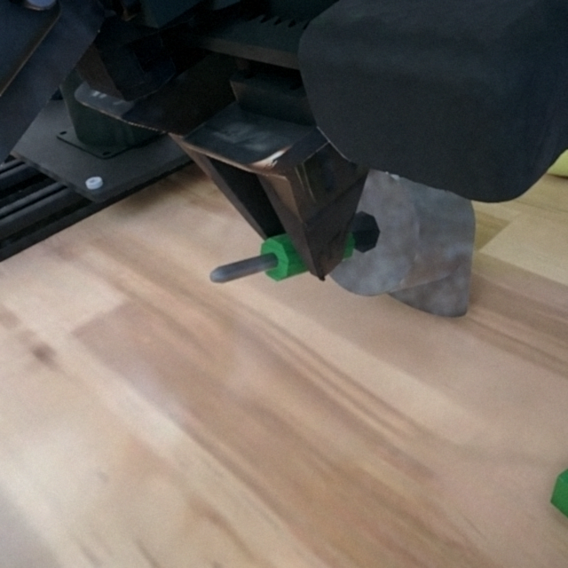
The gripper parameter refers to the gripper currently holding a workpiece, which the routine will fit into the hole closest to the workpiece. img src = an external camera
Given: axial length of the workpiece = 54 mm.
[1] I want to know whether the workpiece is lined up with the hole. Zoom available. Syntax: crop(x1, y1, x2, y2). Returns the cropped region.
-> crop(220, 170, 430, 380)
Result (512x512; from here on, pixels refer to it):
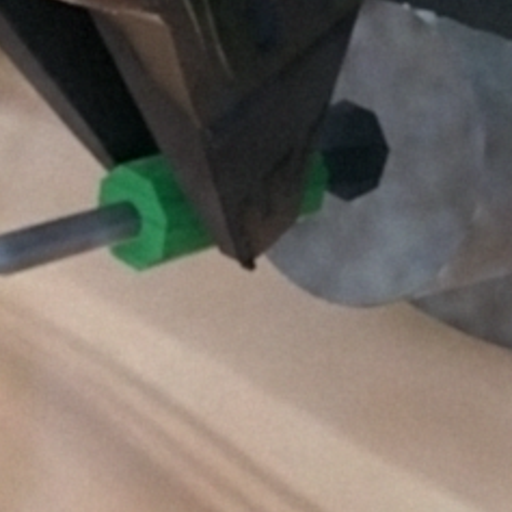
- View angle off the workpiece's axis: 44°
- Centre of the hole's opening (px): (346, 150)

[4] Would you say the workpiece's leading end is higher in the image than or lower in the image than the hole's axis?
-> Lower

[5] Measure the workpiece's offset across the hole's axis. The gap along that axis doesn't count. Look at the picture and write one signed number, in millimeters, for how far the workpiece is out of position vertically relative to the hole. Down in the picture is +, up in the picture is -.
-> +2.2 mm
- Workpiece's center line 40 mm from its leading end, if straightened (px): (89, 199)

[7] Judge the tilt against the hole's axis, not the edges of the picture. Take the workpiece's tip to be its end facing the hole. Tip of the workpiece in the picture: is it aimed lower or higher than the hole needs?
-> higher

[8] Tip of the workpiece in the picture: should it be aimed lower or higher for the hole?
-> lower
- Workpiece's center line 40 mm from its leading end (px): (72, 235)
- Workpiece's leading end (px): (292, 172)

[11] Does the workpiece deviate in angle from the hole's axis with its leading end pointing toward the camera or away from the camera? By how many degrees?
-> Toward, 6°

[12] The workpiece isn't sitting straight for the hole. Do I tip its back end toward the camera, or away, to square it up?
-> Toward

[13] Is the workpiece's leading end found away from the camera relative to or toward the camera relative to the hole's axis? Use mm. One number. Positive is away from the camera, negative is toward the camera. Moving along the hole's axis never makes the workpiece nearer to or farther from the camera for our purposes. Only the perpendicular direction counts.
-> -3.4

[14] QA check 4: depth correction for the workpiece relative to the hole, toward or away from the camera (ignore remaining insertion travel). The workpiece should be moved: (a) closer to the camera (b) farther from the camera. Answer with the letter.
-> b
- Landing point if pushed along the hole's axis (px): (366, 163)
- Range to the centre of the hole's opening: 22.2 cm
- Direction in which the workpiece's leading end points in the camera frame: [0.73, -0.24, 0.64]
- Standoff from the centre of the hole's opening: 18.2 mm
